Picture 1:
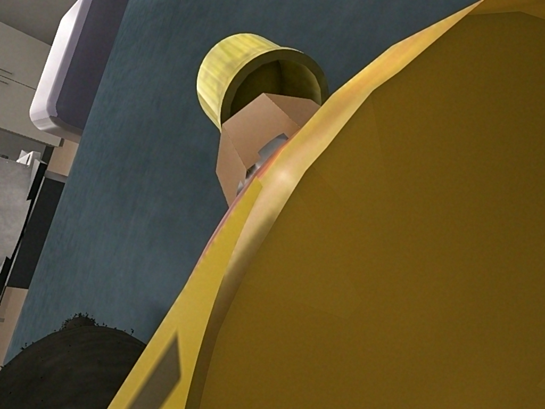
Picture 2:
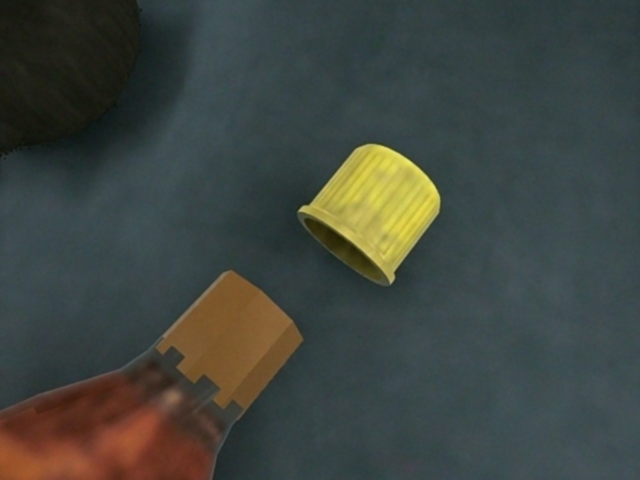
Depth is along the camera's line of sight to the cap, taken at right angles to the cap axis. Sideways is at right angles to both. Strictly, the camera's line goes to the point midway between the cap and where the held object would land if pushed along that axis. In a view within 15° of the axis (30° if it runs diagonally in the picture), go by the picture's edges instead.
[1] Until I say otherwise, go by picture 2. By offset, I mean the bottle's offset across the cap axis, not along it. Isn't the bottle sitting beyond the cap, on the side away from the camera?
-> No
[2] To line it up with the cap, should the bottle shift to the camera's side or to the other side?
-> the other side
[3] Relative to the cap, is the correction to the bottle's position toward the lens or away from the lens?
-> Away from the lens
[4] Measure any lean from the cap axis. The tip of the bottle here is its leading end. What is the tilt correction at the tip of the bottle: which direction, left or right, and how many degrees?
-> Left, 2°
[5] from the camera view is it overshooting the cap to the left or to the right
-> to the left
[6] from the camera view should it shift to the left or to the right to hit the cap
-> to the right
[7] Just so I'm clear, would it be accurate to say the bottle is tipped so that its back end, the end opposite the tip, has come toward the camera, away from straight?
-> Yes
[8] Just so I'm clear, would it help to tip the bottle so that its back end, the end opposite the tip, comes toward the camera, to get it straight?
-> No
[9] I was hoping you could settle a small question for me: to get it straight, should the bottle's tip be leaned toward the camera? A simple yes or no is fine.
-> Yes
